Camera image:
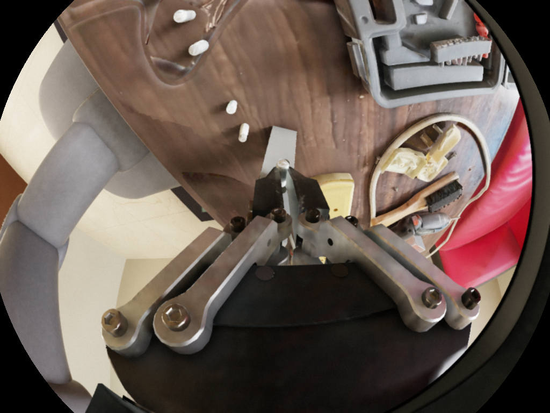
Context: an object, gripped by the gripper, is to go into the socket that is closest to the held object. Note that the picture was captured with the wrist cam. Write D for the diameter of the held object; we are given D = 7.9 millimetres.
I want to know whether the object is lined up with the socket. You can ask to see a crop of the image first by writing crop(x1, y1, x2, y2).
crop(240, 140, 340, 240)
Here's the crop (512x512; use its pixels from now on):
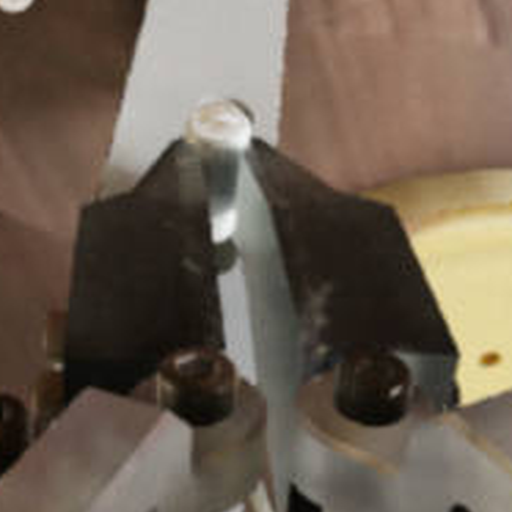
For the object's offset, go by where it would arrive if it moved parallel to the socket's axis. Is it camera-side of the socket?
No.
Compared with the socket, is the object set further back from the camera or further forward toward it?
Further back
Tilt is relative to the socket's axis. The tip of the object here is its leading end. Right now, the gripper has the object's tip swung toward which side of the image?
Right
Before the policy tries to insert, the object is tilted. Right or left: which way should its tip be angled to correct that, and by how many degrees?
Left, 9 degrees
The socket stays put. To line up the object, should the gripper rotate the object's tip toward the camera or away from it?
Rotate the tip 3° toward the camera.
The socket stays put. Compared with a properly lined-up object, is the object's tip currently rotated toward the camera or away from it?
The tip is rotated 3° away from the camera.
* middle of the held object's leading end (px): [209, 227]
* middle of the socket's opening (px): [206, 249]
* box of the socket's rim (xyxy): [173, 224, 238, 275]
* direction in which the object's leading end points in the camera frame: [-0.04, 0.58, 0.81]
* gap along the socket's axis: 0.5 mm
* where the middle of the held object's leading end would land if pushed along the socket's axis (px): [208, 229]
